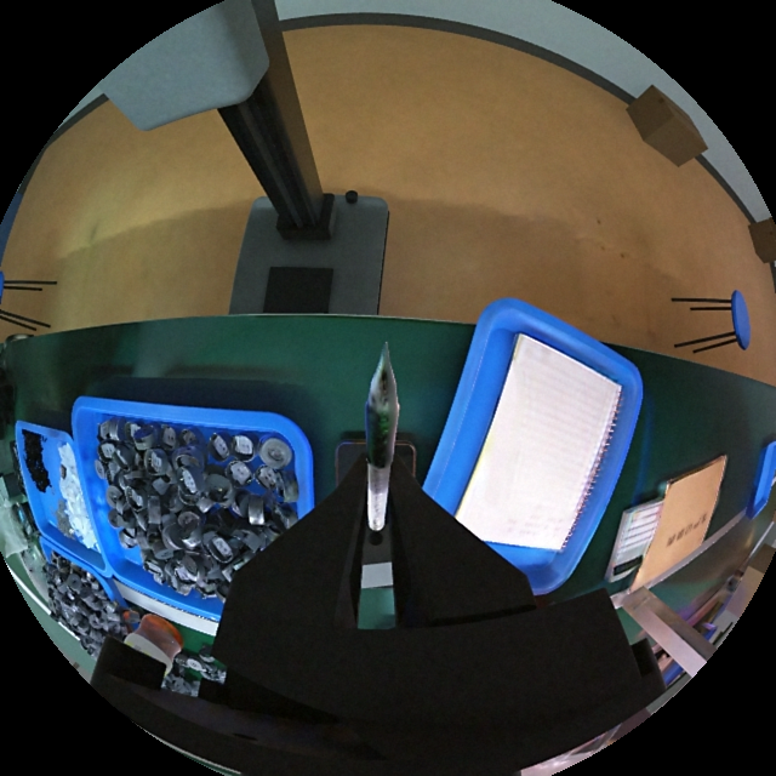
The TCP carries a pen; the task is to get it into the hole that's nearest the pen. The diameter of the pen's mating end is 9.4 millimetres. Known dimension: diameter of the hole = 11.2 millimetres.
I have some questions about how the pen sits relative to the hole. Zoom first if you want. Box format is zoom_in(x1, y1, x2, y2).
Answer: zoom_in(310, 460, 440, 590)
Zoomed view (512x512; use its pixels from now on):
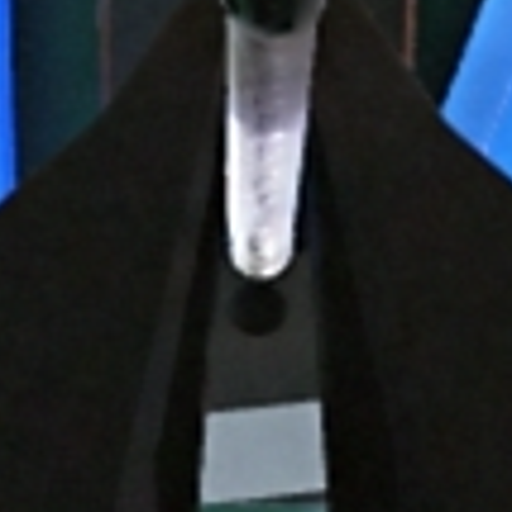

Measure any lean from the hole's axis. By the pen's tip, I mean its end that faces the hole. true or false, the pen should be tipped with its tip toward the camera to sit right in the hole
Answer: true

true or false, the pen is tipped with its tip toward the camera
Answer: false

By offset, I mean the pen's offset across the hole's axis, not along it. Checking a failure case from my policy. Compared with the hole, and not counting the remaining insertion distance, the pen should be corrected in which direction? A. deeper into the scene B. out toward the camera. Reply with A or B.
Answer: A

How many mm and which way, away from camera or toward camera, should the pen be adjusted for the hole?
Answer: 4.8 mm away from the camera.

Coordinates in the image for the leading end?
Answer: (260, 251)

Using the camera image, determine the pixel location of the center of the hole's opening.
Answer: (257, 309)

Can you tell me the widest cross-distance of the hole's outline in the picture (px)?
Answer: 63 px

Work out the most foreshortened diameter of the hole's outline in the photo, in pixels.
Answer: 53 px

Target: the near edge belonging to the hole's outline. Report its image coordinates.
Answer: (255, 336)

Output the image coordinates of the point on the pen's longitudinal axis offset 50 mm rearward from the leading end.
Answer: (267, 127)

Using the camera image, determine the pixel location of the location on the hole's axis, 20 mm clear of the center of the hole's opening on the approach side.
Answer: (260, 258)

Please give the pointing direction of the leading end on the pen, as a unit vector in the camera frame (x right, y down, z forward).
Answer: [-0.05, 0.69, 0.72]

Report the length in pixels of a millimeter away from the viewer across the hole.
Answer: 4.9

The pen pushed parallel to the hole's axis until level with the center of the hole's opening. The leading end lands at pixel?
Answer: (255, 332)
